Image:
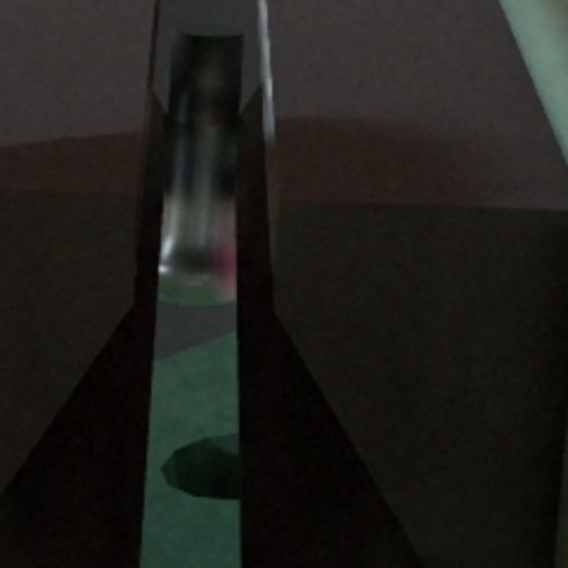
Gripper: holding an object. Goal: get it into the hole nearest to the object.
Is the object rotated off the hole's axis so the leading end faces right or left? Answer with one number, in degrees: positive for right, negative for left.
-7

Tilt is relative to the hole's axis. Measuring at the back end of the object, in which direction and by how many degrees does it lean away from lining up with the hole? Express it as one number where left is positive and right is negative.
-7°

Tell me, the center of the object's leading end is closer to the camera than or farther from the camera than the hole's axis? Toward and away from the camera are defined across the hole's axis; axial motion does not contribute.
Closer

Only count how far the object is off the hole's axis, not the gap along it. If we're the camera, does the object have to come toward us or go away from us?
away from us

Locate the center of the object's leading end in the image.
(193, 293)

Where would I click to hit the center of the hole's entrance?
(241, 464)

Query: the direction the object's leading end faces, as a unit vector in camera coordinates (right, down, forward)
[-0.05, 0.99, 0.09]

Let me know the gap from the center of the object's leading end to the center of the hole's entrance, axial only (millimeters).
10

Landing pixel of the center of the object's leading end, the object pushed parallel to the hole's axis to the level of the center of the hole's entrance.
(208, 479)

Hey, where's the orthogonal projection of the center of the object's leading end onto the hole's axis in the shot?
(226, 281)

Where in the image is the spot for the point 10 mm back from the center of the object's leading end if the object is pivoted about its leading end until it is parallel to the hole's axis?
(178, 100)
